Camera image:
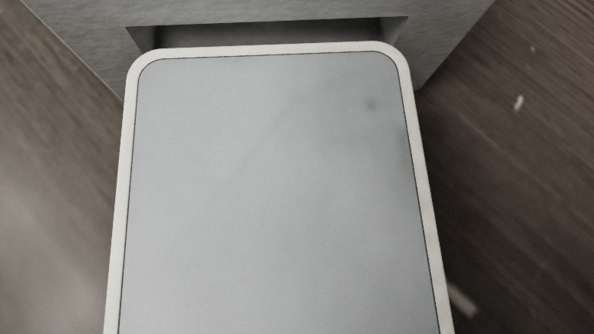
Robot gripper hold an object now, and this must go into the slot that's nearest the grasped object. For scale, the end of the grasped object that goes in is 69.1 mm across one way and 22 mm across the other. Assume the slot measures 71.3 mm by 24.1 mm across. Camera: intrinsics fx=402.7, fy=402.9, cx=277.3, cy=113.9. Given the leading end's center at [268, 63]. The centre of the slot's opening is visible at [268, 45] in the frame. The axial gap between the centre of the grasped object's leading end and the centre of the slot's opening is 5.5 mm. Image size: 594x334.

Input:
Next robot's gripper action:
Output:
It's lined up and straight, so slide it straight in.
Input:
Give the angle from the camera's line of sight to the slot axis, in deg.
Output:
61.0°
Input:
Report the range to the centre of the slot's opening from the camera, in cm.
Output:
11.4 cm
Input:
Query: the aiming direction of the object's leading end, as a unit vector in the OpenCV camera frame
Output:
[-0.04, -0.94, 0.34]
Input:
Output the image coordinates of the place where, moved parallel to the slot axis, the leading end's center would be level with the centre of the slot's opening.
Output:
[267, 45]
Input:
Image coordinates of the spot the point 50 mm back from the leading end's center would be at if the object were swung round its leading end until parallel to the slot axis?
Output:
[275, 256]
